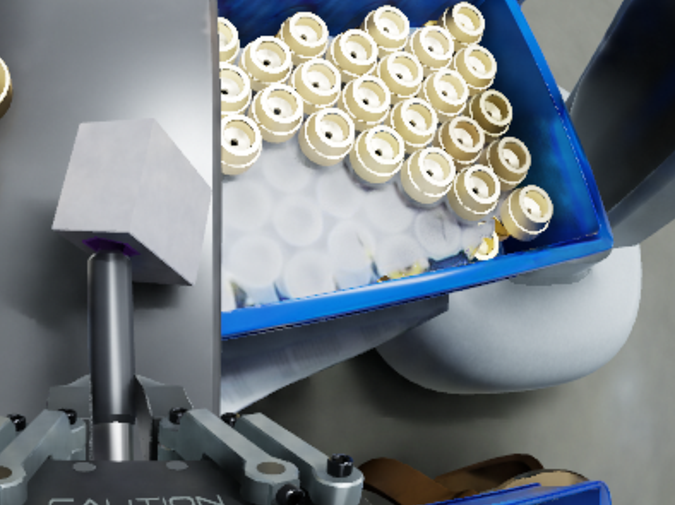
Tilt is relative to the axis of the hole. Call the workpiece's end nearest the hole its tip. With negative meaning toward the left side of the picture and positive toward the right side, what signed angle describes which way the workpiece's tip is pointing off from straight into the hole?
-13°
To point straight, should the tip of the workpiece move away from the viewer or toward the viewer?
toward
